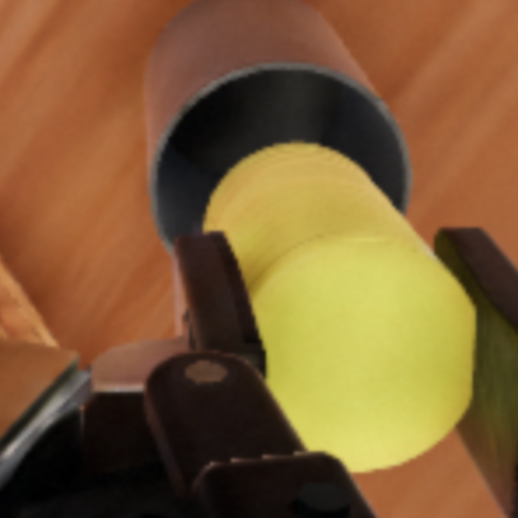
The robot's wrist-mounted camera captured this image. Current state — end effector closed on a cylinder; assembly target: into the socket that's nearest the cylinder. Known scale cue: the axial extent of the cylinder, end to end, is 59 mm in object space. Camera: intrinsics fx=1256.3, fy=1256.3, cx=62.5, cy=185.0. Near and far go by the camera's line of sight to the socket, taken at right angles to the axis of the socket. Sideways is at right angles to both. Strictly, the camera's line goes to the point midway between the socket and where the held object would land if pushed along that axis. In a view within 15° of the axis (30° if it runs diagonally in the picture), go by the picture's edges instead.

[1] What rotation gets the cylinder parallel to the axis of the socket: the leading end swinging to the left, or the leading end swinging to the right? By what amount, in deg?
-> Right, 2°
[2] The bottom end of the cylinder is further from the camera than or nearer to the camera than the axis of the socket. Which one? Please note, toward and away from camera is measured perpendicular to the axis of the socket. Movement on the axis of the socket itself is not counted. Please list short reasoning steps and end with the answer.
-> Leading end at (293, 229), socket at (279, 188)
Gap along the axis ≈ 4.8 mm
Pushed straight in, it lands at (290, 218)
Its miss has a component of 32.3 px further from the camera
Scale that way ≈ 5.48 px/mm
Offset = 32.3 / 5.48 = 5.9 mm
Answer: Further
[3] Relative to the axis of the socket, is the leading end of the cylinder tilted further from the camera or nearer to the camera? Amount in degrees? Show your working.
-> If it were straight, the cylinder would be seen about 24° from end-on
It's seen about 17° from end-on
Its back end leans 24 - 17 = 7° nearer to the camera, so its leading end points further from the camera
Answer: Further, 7°
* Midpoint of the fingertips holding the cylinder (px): (326, 296)
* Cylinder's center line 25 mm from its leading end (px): (316, 274)
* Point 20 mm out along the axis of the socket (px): (295, 235)
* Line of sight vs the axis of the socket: 22°
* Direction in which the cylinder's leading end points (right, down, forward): [0.05, -0.23, 0.97]
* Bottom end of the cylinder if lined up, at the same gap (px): (283, 198)
